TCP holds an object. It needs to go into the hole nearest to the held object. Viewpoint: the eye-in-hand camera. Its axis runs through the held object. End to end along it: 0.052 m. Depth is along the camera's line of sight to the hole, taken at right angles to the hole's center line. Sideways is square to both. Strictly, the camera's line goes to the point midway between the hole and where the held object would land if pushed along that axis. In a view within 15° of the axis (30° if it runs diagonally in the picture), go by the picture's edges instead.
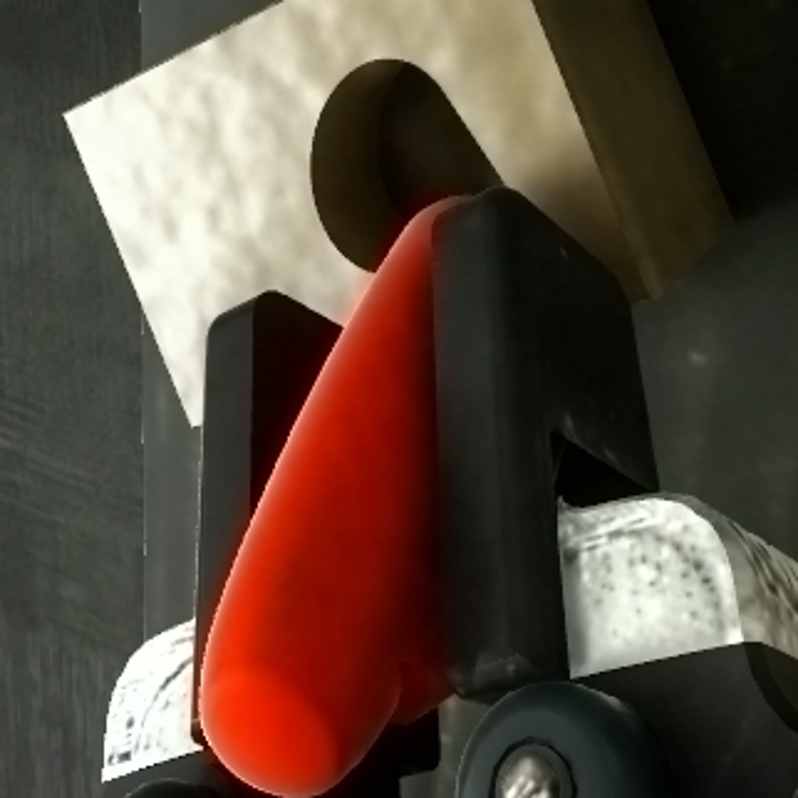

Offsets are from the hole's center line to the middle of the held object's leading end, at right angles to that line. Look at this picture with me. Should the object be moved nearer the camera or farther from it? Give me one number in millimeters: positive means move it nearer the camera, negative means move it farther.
-5.8 mm
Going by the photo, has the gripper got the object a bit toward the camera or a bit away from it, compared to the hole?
A bit toward the camera, 5.8 mm.
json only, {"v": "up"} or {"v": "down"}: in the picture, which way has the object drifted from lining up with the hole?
{"v": "down"}
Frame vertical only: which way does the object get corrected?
Toward the top
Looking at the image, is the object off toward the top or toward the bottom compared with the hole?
It's off toward the bottom of the image.
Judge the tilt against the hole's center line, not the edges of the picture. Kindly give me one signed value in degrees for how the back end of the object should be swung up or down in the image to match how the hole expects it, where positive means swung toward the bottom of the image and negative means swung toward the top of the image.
-19°
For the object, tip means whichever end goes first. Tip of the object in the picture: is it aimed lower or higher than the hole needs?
higher
